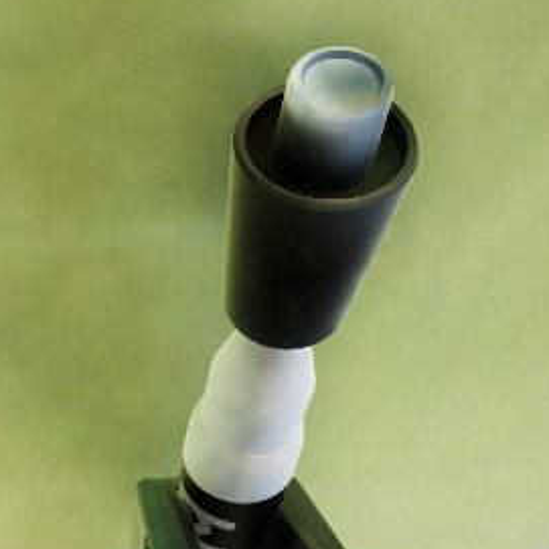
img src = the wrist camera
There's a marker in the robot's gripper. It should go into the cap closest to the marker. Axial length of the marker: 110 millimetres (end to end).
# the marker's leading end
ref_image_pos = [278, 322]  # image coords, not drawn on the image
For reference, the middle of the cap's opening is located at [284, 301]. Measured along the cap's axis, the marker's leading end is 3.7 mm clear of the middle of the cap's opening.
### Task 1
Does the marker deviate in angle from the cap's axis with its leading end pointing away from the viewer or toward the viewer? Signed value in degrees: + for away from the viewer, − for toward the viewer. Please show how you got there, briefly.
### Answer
Leading end at [278, 322]
50 mm back along its center line: [216, 531]
If it were straight, that would be at [227, 517]
The difference has a component of 16.4 px toward the viewer
At about 4.95 px/mm, that's 16.4 / 4.95 = 3.3 mm
Its rear end leans asin(3.3 / 50) = 4° that way, so its leading end points away from the viewer
Answer: 4
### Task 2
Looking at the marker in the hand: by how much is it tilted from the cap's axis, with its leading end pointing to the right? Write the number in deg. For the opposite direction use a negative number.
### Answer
1
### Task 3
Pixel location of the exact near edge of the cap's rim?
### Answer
[272, 346]
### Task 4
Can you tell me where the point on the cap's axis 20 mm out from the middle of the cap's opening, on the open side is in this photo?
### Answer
[258, 399]
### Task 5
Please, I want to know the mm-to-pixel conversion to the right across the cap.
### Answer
8.1
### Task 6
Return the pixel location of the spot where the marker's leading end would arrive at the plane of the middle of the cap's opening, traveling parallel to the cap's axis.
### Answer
[283, 302]
